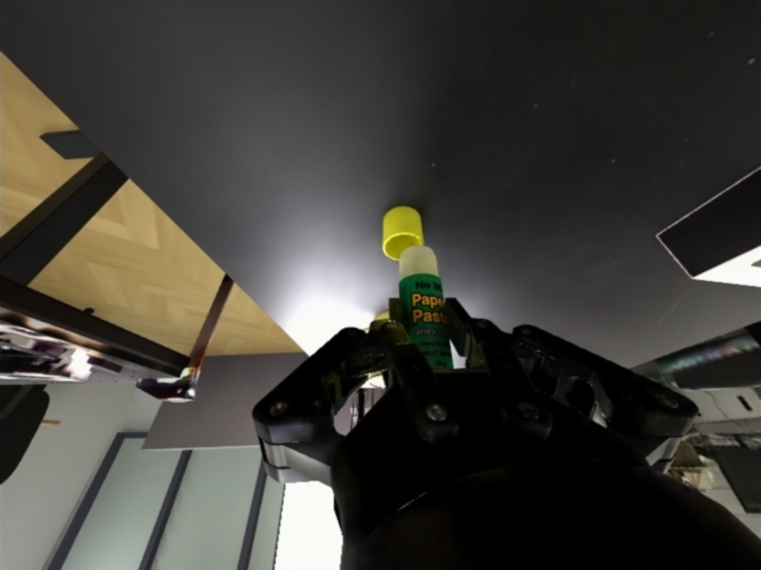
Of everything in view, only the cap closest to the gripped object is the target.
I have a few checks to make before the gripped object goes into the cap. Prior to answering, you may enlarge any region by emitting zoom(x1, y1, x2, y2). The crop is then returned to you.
zoom(340, 210, 520, 390)
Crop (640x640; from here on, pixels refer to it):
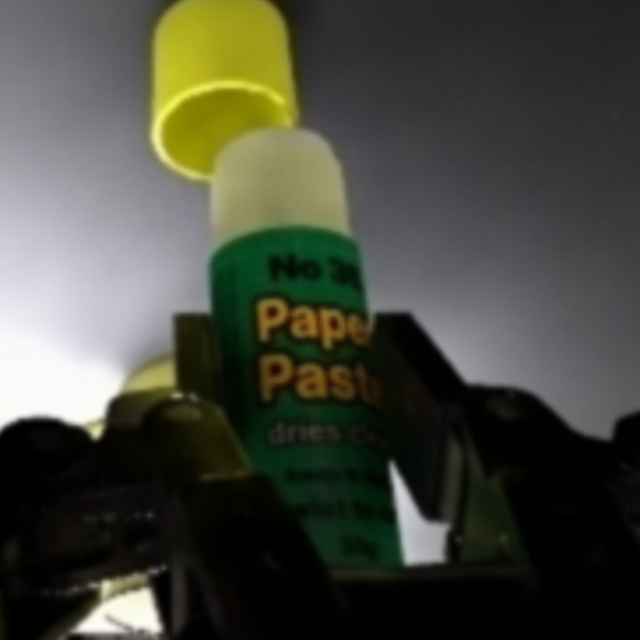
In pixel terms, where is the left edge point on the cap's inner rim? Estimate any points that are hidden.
(159, 141)
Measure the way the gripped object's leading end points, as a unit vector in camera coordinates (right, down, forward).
[-0.02, -0.89, 0.45]
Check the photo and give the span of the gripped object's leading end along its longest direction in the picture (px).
119 px
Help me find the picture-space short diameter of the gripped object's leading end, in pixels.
65 px
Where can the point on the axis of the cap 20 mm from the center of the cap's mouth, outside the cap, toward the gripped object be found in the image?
(230, 211)
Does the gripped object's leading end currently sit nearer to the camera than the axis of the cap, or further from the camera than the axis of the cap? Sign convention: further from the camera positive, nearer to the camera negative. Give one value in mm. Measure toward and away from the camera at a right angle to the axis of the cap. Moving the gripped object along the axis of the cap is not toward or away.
6
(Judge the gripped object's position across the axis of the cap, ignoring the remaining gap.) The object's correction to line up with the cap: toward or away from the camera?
Toward
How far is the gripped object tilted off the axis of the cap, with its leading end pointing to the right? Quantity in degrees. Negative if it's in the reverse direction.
-0.3
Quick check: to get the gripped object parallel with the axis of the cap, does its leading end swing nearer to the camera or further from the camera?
further
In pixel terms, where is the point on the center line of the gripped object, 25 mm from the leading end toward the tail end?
(283, 264)
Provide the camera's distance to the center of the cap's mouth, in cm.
18.8 cm
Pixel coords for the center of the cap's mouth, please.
(225, 134)
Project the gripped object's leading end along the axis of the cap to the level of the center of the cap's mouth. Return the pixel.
(272, 148)
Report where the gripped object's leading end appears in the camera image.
(273, 159)
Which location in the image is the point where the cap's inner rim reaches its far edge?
(230, 176)
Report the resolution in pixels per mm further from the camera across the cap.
3.2
